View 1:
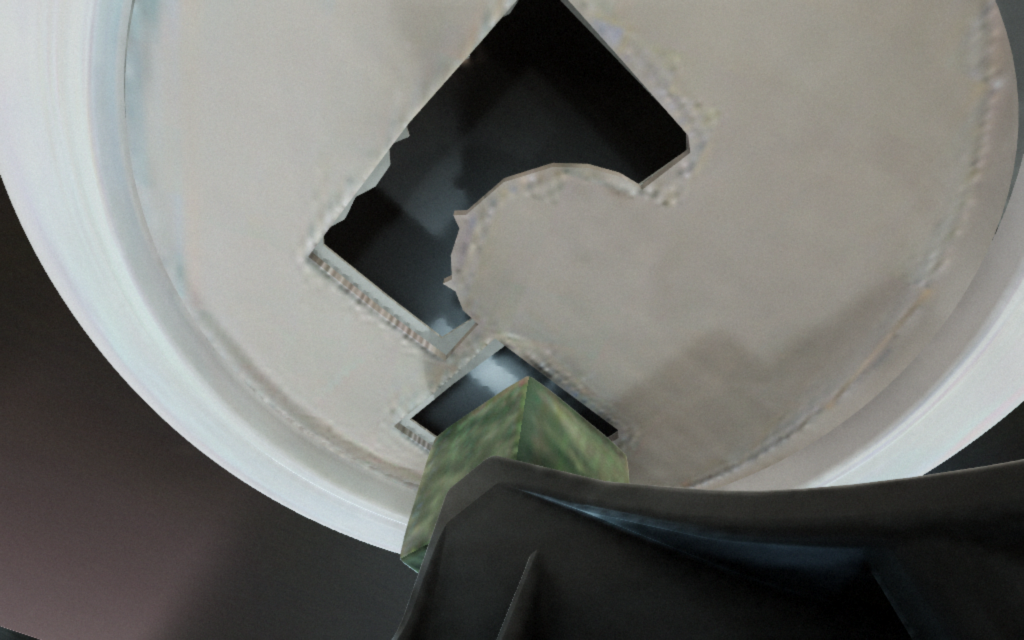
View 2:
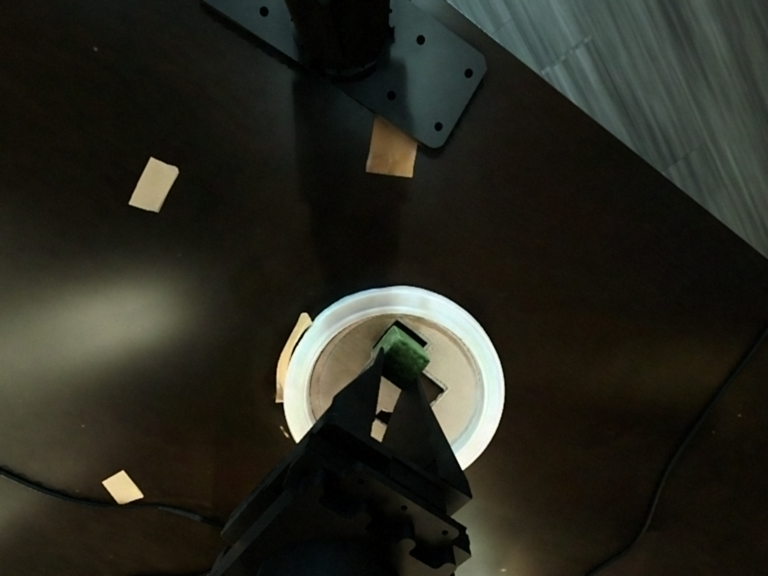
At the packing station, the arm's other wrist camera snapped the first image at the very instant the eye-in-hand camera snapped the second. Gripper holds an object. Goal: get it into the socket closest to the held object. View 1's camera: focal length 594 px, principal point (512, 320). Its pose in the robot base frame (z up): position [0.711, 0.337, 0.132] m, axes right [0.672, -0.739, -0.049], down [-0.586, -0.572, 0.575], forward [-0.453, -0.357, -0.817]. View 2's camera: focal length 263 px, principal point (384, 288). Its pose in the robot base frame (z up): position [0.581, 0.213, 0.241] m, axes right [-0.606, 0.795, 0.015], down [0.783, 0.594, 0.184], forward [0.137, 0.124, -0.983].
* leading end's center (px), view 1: (529, 444)
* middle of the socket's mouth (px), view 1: (506, 431)
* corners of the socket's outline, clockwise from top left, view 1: (391, 428), (496, 338), (624, 434), (515, 505)
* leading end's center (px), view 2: (396, 349)
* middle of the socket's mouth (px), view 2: (402, 345)
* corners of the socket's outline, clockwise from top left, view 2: (397, 316), (433, 342), (406, 374), (371, 349)
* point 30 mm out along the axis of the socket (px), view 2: (405, 362)
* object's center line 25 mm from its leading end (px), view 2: (401, 362)
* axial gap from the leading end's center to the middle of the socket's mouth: 4 mm
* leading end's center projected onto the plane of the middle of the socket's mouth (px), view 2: (396, 347)
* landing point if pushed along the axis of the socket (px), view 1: (530, 429)
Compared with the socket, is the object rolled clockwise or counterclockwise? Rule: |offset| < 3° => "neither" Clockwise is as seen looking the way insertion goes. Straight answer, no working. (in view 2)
neither
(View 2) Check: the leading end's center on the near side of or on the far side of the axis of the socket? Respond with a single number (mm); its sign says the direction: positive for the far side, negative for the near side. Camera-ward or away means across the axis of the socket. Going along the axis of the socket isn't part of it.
0
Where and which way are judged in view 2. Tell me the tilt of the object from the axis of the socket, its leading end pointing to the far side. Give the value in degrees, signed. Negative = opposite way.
1
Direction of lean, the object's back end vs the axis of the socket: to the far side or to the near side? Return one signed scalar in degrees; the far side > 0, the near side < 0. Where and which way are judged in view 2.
-1
